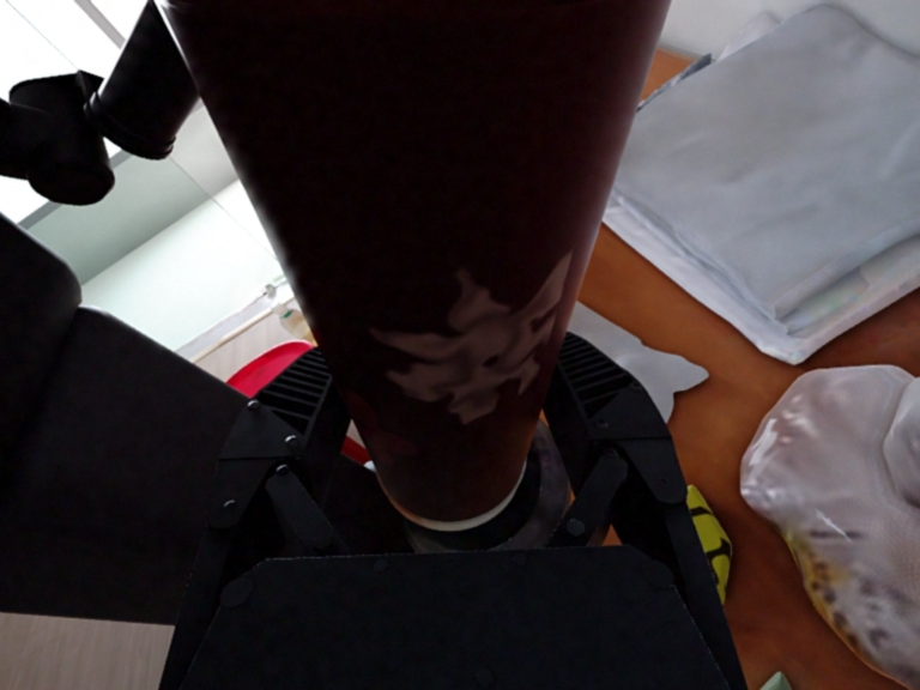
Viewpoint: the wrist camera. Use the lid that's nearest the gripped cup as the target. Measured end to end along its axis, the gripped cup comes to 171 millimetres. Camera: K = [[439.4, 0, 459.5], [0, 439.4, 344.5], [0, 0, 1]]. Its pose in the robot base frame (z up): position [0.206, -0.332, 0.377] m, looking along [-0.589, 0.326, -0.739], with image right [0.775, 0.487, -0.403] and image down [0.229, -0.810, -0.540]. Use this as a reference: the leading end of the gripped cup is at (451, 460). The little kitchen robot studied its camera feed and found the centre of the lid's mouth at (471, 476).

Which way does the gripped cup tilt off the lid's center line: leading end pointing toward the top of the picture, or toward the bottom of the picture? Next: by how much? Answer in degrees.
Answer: down, 7 degrees

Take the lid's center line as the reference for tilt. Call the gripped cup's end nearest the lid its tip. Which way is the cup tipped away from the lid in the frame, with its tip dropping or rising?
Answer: dropping

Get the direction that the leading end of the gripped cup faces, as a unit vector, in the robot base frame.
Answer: [-0.26, -0.31, -0.91]

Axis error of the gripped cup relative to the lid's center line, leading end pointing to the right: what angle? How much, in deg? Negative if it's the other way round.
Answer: -23

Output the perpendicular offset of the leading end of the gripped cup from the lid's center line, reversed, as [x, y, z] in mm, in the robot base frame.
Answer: [0.0, 0.4, 0.0]

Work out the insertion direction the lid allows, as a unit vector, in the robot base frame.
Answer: [0.00, 0.00, -1.00]

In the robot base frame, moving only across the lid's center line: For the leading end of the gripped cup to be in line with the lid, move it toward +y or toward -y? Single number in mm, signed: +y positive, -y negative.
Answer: 0
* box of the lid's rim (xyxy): [408, 410, 542, 554]
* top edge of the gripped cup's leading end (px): (452, 402)
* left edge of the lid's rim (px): (408, 485)
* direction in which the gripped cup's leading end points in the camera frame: [0.02, 0.69, 0.73]
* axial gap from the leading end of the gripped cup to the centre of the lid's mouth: 24 mm
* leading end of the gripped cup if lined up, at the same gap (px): (451, 459)
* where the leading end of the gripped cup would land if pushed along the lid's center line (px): (471, 477)
